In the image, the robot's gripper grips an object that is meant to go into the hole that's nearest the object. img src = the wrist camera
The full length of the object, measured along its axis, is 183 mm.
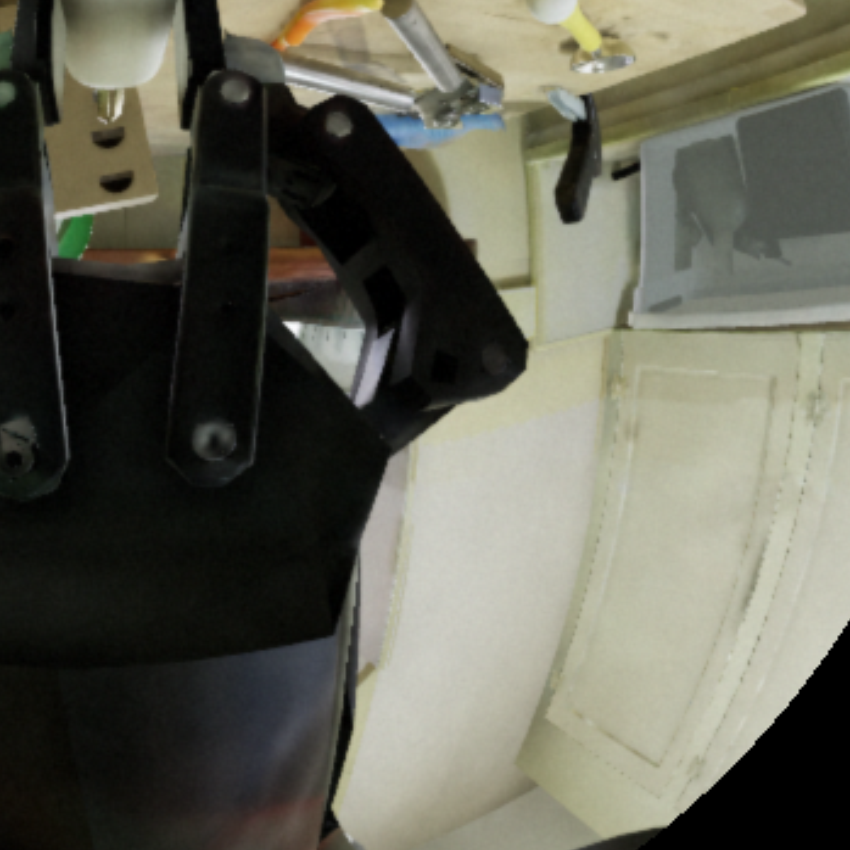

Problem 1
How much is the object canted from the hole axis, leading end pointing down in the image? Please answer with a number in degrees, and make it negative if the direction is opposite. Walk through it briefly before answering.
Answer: Leading end at (109, 121)
50 mm back along its center line: (112, 81)
If it were straight, that would be at (109, 91)
The difference has a component of 9.3 px up in the image
At about 2.88 px/mm, that's 9.3 / 2.88 = 3.2 mm
Its tail end leans asin(3.2 / 50) = 4° that way, so its leading end points down in the image
Answer: +4

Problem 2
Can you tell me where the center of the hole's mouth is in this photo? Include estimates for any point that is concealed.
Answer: (109, 138)

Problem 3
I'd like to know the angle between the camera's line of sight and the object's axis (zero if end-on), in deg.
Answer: 16°

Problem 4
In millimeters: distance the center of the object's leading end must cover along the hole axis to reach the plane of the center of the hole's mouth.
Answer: Unclear from nearly end-on: roughly 16 to 44 mm. A side view would settle it.

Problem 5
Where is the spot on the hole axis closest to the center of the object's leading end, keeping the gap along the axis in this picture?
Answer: (108, 130)

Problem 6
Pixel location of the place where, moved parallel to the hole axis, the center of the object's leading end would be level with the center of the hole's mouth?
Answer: (109, 130)
